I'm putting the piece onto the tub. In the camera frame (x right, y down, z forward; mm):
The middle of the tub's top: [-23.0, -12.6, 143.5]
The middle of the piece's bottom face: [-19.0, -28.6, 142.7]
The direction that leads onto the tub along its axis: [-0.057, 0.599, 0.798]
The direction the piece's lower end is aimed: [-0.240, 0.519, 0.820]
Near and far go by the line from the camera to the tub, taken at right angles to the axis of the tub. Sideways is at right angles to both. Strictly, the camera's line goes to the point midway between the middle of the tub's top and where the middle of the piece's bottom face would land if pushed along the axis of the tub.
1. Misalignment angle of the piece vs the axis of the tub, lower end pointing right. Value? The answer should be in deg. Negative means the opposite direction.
-9.9
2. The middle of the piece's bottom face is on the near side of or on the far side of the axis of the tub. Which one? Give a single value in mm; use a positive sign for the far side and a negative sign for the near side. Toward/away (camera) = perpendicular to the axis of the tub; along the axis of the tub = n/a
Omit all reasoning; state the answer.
12
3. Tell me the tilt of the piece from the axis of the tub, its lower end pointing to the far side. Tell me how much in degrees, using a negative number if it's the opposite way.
6.0
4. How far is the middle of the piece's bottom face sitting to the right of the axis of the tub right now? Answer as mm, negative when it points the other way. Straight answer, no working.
5
